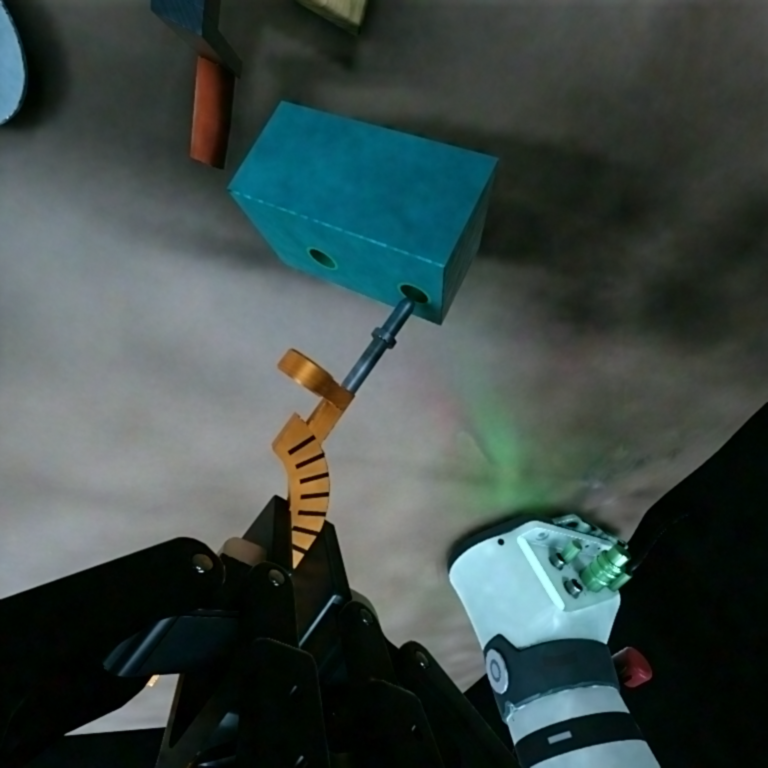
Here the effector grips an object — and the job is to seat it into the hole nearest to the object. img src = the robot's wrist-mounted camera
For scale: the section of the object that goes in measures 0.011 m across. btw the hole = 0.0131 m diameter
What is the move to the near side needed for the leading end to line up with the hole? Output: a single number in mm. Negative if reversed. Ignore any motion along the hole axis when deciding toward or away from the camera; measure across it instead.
0.1
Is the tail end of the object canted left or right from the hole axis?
left
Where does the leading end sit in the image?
x=410, y=300
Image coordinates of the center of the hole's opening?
x=414, y=294
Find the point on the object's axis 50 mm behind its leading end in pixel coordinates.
x=342, y=396
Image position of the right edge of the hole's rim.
x=427, y=301
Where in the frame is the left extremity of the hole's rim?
x=400, y=287
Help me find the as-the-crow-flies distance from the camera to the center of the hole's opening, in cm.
14.5 cm
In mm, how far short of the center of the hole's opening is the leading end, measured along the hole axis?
3.4 mm
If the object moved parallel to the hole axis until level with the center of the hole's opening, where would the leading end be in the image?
x=413, y=294
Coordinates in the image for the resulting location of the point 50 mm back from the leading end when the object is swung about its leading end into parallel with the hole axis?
x=357, y=405
